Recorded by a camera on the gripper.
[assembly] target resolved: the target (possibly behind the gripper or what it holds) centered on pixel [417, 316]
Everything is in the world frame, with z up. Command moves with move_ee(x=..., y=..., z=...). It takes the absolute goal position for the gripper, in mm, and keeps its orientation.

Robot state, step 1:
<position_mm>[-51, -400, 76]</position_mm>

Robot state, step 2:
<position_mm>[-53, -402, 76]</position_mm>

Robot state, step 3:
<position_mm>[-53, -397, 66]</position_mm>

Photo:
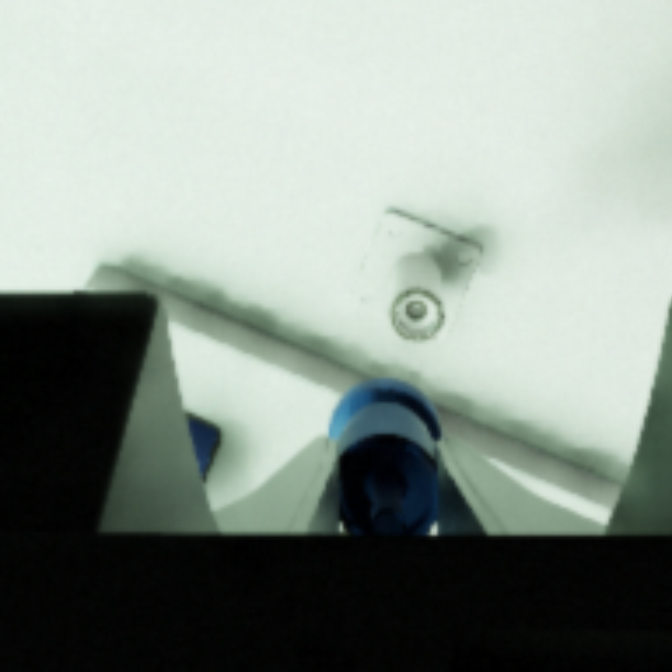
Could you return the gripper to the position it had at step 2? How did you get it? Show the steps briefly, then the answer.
Now at [-53, -397, 66]
Move by [0, -5, 10]
x: -53 + 0 = -53
y: -397 - 5 = -402
z: 66 + 10 = 76
So: move_ee(x=-53, y=-402, z=76)
